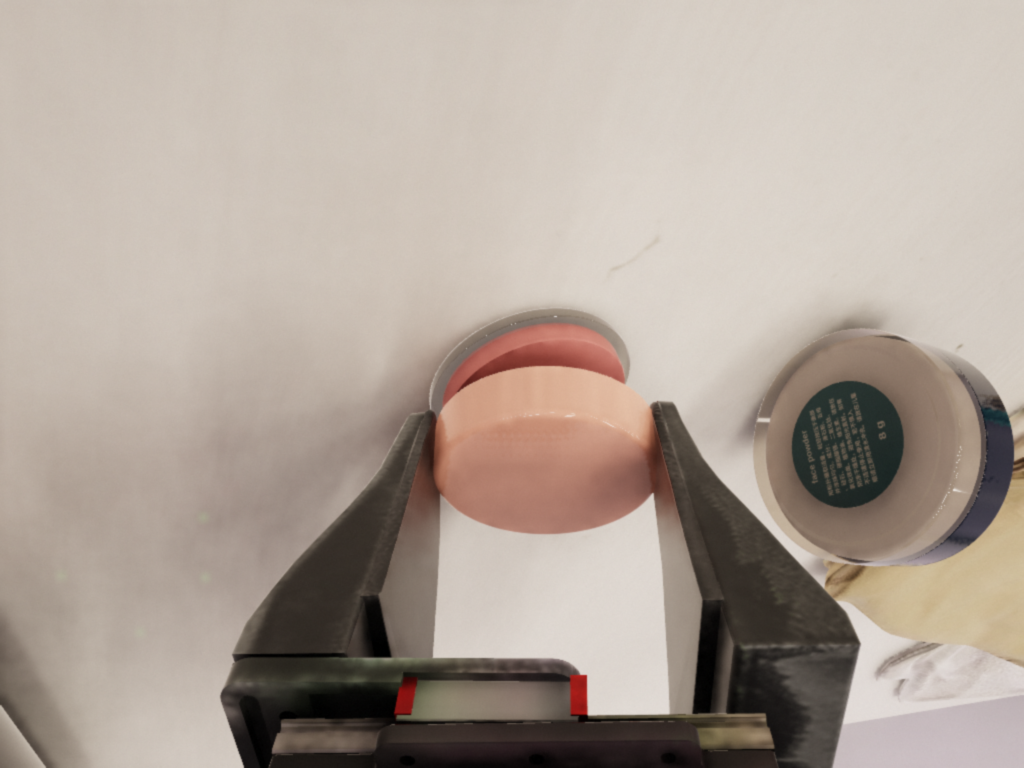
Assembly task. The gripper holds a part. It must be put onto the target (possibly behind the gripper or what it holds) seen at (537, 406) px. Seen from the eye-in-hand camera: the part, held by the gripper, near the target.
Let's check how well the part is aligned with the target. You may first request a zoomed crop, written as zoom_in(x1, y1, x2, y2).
zoom_in(430, 290, 750, 610)
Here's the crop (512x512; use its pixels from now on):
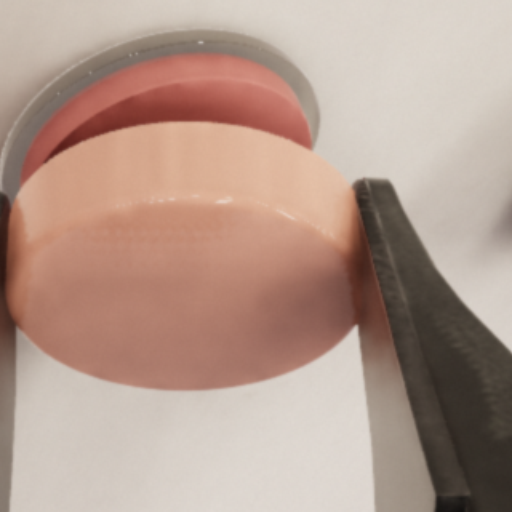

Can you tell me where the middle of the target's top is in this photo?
(172, 185)

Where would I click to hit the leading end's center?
(185, 233)

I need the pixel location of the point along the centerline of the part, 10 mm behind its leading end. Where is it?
(185, 286)

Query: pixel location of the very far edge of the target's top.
(200, 263)

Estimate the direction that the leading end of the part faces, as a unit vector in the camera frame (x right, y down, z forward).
[0.01, -0.78, 0.63]

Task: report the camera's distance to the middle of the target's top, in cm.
21.6 cm

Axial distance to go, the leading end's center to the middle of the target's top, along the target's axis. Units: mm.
10 mm

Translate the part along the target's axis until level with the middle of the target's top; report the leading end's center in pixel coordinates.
(168, 187)

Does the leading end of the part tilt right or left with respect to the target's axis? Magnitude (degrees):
right, 15°

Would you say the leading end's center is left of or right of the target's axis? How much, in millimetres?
left, 1 mm

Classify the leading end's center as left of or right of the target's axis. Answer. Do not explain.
left

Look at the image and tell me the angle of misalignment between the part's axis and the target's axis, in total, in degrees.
15°
